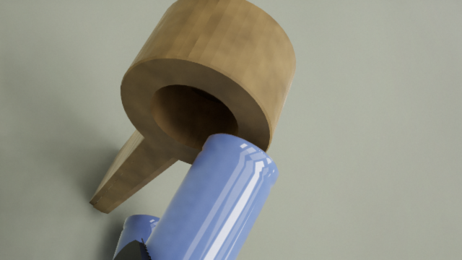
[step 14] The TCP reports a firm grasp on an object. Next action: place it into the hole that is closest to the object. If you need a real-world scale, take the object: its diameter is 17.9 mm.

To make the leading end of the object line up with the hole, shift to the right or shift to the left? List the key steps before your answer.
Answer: Leading end at (244, 154), hole at (193, 119)
Gap along the axis ≈ 3.6 mm
Pushed straight in, it lands at (249, 142)
Its miss has a component of 60.1 px to the right
Scale that way ≈ 4.38 px/mm
Offset = 60.1 / 4.38 = 13.7 mm
Answer: left
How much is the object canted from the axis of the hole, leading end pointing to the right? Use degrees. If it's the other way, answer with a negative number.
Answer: 6
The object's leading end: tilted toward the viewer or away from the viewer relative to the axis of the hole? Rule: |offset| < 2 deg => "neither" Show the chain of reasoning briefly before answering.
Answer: If it were straight, the object would be seen about 54° from end-on
It's seen about 70° from end-on
Its tail end leans 70 - 54 = 16° away from the viewer, so its leading end points toward the viewer
Answer: toward
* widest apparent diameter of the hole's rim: 95 px
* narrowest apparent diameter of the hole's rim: 57 px
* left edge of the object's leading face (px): (209, 134)
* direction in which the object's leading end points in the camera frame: [0.46, -0.81, 0.36]
